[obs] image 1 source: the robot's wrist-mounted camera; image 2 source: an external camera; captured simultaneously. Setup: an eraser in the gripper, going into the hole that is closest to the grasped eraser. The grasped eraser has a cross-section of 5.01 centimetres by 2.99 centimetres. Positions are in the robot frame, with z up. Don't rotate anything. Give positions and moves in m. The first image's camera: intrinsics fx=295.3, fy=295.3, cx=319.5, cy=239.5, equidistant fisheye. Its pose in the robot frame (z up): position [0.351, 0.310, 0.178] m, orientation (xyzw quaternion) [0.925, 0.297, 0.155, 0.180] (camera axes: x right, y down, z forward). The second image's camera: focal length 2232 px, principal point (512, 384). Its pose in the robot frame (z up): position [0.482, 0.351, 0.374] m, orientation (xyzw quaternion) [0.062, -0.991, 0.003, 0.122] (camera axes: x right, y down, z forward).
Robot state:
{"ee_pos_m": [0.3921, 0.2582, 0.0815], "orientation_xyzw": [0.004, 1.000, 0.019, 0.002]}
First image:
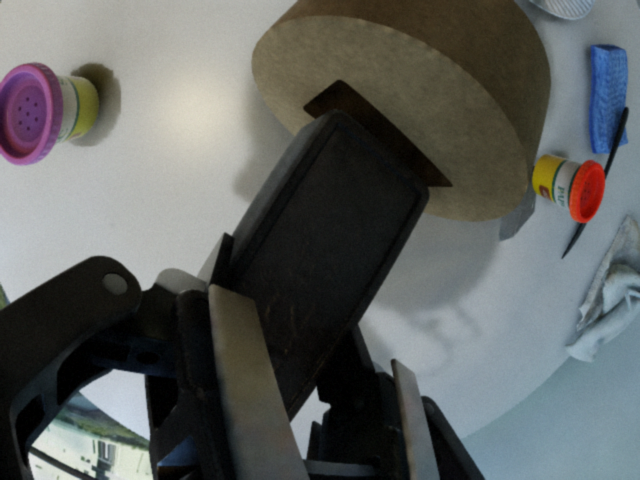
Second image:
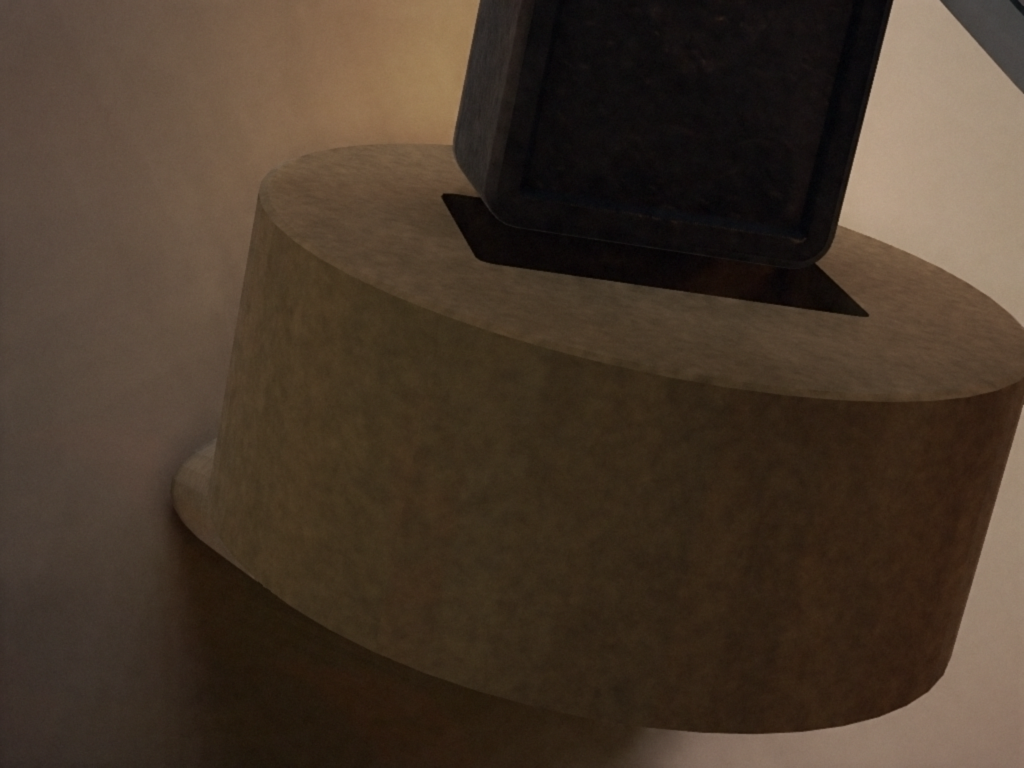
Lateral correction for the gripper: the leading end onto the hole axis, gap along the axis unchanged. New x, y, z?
[0.3903, 0.2600, 0.0864]
